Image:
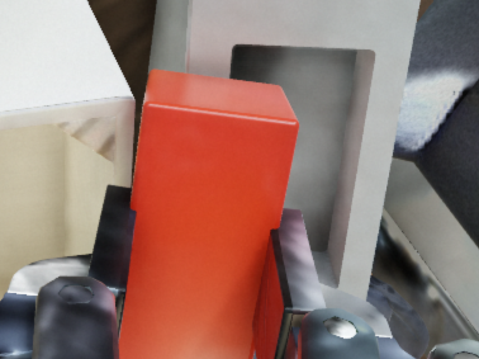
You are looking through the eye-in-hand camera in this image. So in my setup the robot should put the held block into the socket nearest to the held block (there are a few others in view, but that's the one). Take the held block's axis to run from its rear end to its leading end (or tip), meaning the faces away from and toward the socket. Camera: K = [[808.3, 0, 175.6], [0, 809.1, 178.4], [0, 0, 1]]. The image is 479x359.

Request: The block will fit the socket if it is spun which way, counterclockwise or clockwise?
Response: counterclockwise
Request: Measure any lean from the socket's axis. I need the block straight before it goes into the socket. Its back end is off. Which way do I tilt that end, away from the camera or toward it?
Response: Away from the camera.
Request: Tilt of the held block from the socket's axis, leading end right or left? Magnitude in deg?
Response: Left, 2°
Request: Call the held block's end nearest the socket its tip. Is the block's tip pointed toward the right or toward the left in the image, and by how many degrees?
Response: Toward the left, 2°
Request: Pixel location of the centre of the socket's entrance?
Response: (289, 176)
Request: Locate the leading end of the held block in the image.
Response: (196, 203)
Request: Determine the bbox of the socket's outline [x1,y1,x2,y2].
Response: [213, 42, 376, 290]
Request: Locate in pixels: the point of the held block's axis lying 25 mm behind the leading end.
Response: (199, 249)
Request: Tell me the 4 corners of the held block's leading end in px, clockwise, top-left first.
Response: (149, 66), (282, 84), (237, 324), (118, 310)
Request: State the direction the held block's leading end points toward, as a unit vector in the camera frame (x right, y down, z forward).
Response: [0.00, -0.34, 0.94]
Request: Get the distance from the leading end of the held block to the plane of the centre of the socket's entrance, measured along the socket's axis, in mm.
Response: 3.2 mm
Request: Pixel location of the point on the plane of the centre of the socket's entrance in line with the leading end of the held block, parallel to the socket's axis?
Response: (196, 196)
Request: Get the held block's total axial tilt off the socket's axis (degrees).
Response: 6°
